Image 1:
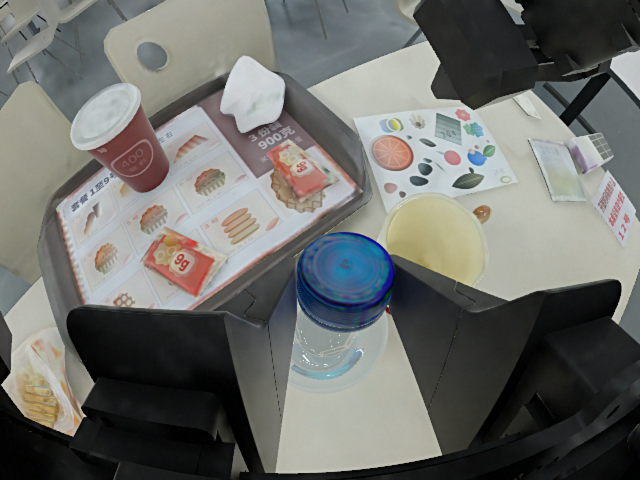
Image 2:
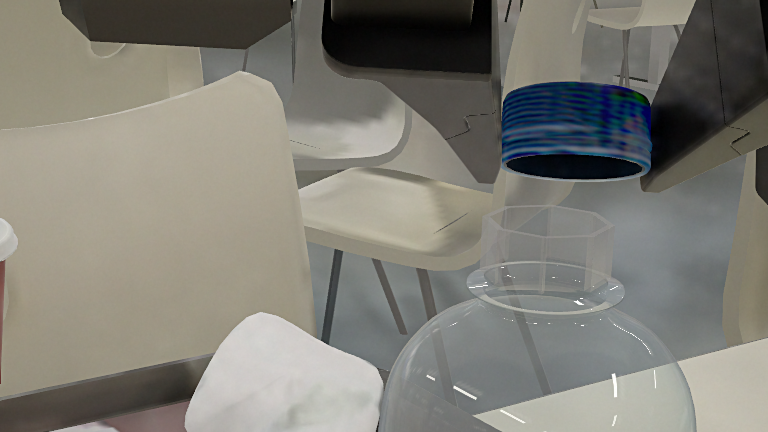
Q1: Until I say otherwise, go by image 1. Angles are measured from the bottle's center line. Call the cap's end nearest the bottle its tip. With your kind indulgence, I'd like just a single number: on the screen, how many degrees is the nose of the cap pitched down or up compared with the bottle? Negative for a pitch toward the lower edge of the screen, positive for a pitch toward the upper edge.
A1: -23°
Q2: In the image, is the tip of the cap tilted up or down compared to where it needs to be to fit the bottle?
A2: down
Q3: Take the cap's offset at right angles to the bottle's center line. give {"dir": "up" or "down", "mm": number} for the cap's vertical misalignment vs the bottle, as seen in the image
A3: {"dir": "up", "mm": 8.9}
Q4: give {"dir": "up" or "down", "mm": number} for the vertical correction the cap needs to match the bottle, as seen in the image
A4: {"dir": "down", "mm": 8.9}
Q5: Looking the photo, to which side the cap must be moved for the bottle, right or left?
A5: Left
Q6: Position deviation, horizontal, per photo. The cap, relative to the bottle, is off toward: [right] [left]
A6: Right
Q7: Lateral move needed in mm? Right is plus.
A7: -5.5 mm
